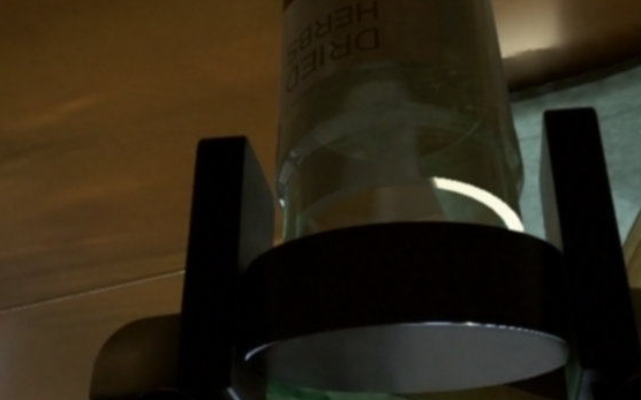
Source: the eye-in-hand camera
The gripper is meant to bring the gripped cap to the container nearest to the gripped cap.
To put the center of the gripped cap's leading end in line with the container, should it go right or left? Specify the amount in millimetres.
right, 0.1 mm
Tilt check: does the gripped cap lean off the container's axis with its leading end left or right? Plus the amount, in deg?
right, 0.8 deg
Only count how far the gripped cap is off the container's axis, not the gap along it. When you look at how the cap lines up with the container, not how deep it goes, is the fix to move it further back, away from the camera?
Yes
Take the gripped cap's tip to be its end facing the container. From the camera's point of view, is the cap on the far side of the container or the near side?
The near side
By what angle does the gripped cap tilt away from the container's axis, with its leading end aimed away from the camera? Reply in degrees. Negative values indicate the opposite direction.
-15.6
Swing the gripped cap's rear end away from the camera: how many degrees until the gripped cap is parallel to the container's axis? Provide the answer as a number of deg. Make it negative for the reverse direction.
-15.6
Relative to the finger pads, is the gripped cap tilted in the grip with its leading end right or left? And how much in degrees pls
left, 0.2 deg
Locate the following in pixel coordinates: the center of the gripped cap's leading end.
[404, 274]
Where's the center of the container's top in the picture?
[403, 251]
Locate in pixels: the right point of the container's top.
[526, 244]
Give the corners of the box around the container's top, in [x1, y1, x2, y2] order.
[284, 178, 524, 313]
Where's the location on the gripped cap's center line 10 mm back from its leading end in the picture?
[408, 347]
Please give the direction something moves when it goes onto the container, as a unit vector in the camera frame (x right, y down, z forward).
[-0.01, -0.72, 0.70]
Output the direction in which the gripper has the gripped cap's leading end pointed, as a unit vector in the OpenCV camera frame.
[-0.02, -0.88, 0.48]
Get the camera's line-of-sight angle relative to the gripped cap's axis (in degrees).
73.3 deg
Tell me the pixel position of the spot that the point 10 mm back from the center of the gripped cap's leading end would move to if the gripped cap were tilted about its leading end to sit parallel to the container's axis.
[408, 340]
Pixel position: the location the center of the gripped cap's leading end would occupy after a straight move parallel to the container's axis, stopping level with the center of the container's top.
[398, 198]
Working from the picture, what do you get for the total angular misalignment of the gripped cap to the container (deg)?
15.6 deg
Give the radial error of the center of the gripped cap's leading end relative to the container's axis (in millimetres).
14.1 mm
